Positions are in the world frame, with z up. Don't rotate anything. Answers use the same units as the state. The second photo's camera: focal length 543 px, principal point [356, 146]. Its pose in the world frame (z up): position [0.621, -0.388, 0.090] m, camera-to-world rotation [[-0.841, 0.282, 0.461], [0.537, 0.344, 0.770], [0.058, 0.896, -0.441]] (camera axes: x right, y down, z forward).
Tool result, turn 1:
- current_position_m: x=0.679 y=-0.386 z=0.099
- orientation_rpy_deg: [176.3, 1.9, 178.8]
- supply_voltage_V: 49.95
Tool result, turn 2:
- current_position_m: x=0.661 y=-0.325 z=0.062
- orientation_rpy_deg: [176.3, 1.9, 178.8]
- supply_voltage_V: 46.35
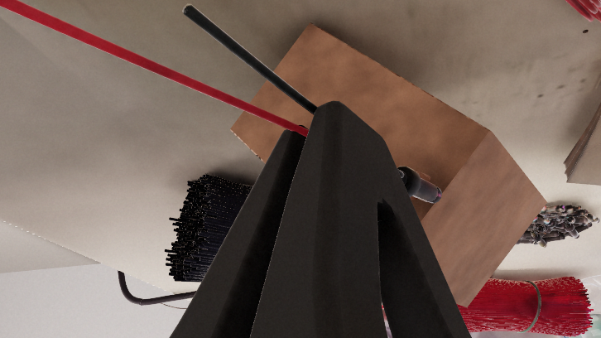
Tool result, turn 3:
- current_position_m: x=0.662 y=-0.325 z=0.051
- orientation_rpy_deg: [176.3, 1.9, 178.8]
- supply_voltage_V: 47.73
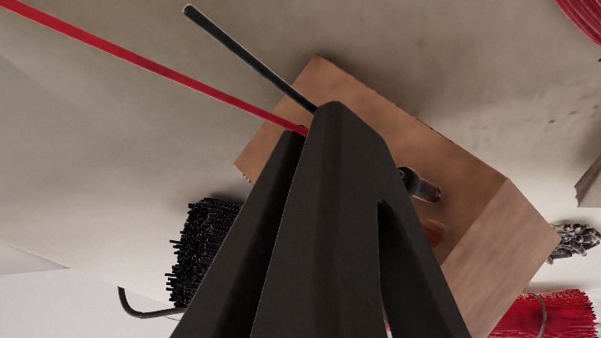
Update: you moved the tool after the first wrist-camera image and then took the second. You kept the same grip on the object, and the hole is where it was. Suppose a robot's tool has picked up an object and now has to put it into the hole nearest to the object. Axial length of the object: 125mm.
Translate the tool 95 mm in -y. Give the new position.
x=0.662 y=-0.420 z=0.051
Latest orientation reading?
[176.3, 1.9, 178.8]
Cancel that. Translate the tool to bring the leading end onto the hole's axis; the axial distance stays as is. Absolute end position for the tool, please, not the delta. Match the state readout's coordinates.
x=0.665 y=-0.325 z=0.058
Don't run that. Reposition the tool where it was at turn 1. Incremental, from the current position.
x=0.017 y=-0.061 z=0.048
